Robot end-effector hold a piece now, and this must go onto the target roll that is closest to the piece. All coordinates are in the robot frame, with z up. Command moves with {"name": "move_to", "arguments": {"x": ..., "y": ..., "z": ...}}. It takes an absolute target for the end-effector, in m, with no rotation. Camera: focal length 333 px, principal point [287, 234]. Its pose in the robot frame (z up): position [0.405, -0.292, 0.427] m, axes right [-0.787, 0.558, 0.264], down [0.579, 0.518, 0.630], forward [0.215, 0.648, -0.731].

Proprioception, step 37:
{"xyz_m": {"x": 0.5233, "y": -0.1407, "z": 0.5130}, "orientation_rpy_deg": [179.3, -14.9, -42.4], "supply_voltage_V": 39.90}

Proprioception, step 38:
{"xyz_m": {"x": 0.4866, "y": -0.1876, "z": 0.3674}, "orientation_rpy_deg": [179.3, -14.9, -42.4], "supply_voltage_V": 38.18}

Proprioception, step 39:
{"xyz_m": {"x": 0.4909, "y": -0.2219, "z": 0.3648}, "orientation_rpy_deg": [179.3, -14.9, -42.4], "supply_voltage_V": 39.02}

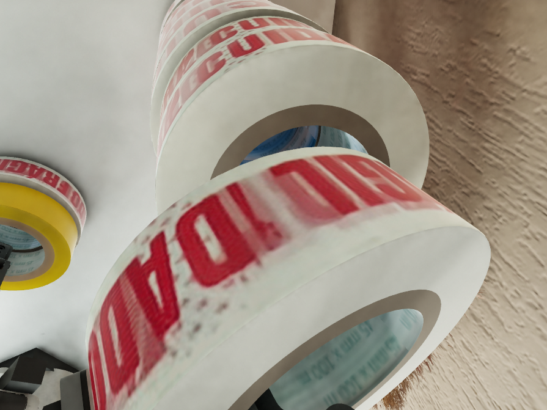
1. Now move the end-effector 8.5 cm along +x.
{"name": "move_to", "arguments": {"x": 0.5759, "y": -0.2219, "z": 0.3648}}

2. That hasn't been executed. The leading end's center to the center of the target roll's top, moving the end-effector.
{"name": "move_to", "arguments": {"x": 0.4607, "y": -0.2209, "z": 0.3207}}

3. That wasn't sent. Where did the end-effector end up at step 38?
{"x": 0.4866, "y": -0.1876, "z": 0.3674}

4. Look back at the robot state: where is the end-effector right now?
{"x": 0.4909, "y": -0.2219, "z": 0.3648}
